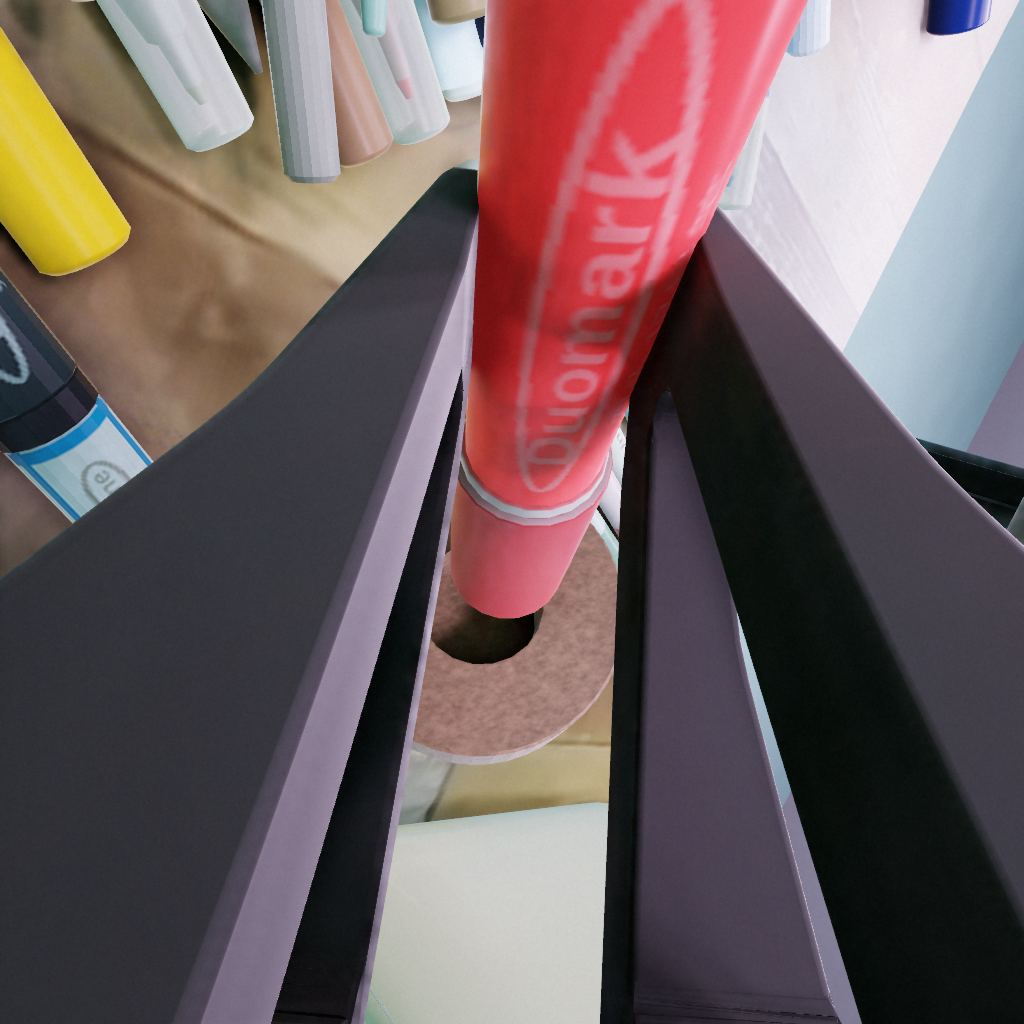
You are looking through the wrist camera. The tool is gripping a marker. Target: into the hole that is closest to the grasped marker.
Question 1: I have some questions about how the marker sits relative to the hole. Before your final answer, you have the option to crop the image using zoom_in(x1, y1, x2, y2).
zoom_in(350, 340, 750, 740)
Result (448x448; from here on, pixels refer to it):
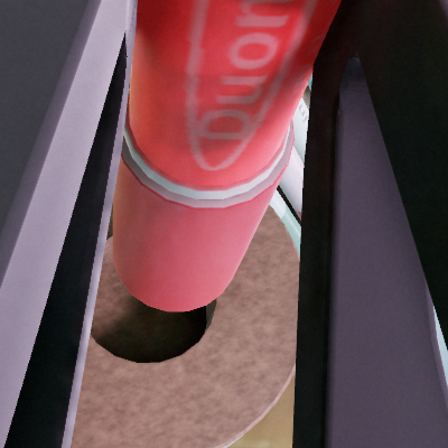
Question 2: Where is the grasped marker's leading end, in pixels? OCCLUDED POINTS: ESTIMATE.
[175, 252]
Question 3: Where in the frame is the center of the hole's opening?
[147, 293]
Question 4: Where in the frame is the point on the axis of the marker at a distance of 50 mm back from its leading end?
[212, 95]
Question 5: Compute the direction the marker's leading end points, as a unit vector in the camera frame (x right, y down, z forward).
[-0.08, 0.39, 0.92]
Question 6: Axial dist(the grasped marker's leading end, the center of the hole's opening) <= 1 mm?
no
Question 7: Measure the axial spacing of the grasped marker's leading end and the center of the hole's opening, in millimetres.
17.3 mm
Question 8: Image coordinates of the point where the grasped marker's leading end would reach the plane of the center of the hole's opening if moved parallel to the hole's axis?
[167, 284]
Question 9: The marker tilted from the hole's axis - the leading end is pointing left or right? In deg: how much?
0°
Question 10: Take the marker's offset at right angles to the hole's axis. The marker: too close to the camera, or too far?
Too far
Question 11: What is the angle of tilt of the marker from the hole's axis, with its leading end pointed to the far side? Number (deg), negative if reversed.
+1
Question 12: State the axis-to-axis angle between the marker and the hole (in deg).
1°
